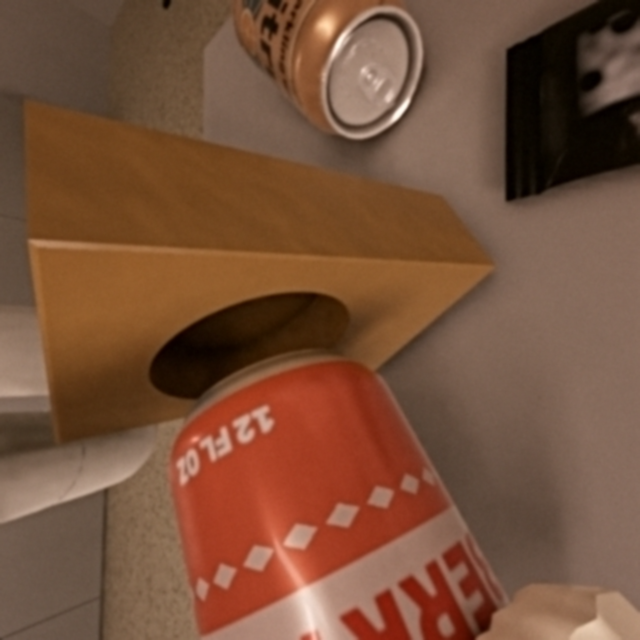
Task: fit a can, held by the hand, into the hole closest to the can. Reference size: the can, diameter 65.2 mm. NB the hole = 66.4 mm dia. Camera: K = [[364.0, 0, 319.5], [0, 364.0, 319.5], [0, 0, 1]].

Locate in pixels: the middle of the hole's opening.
[258, 353]
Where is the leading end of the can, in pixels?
[272, 397]
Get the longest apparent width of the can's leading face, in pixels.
180
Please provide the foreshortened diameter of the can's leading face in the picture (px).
68
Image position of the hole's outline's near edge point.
[240, 301]
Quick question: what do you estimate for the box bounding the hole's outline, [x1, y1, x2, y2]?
[149, 291, 349, 399]
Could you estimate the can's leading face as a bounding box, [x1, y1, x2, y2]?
[182, 346, 350, 439]
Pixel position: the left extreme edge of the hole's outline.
[156, 389]
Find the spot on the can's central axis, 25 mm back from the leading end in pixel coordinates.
[302, 477]
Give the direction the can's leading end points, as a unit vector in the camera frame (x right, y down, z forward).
[-0.39, -0.77, 0.50]
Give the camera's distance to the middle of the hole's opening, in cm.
12.3 cm
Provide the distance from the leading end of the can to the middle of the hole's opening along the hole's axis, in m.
0.0163
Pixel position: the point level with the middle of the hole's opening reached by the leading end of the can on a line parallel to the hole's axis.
[257, 352]
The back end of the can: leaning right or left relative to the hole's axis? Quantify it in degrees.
2 degrees right
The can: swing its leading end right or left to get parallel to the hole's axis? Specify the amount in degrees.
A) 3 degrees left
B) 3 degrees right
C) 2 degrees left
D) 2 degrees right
D
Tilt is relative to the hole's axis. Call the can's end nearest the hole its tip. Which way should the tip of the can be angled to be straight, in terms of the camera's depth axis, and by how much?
Toward the camera, 4°
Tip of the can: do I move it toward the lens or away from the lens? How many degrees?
Toward the lens, 4°
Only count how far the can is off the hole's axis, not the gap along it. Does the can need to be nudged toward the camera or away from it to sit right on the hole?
Away from it
